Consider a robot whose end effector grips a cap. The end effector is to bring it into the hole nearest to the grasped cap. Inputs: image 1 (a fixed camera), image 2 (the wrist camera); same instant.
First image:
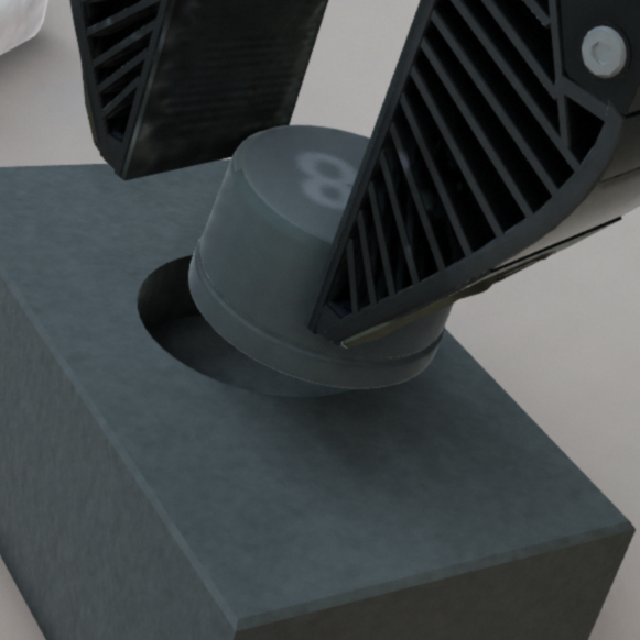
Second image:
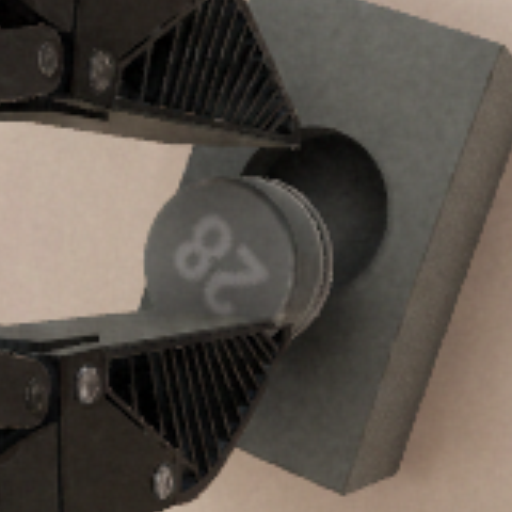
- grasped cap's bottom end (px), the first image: (314, 308)
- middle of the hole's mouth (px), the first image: (266, 320)
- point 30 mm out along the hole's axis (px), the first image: (322, 112)
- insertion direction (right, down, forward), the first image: [-0.30, 0.84, 0.44]
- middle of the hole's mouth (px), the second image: (307, 211)
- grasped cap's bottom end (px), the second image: (255, 262)
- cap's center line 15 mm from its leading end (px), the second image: (221, 264)
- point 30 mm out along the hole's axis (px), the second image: (240, 193)
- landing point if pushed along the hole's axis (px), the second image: (277, 265)
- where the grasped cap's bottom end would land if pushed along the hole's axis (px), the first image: (294, 375)
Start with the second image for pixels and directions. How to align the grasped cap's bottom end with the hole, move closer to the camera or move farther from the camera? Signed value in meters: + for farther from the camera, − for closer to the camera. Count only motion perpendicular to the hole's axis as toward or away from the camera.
-0.004
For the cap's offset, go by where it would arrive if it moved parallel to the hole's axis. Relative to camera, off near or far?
Far
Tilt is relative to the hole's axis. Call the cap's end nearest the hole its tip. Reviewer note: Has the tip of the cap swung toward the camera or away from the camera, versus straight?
The tip has swung 1.9° away from the camera.
